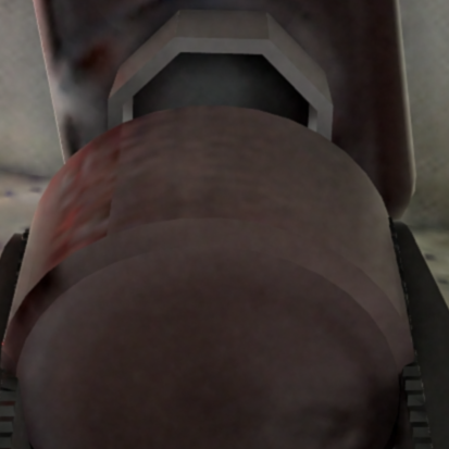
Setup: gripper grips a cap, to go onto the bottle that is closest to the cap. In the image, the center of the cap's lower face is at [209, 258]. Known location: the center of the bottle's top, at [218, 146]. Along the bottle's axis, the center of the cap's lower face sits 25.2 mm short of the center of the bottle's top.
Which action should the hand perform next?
Swing the cap's back end 2° left and 13° towards the camera, pivoting on its leading end. Then slide it straight on.
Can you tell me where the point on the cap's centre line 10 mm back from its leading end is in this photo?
[210, 347]
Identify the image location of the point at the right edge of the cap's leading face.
[393, 265]
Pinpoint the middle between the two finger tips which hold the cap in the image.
[206, 234]
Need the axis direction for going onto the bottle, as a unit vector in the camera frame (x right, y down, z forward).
[0.08, -0.32, 0.94]
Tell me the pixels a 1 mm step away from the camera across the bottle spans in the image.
10.0
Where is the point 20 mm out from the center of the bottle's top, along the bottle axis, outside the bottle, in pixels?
[213, 227]
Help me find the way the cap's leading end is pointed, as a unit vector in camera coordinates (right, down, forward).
[0.05, -0.53, 0.84]
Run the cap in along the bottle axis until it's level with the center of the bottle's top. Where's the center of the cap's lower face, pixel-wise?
[216, 149]
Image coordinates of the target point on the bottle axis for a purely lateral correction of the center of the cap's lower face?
[212, 253]
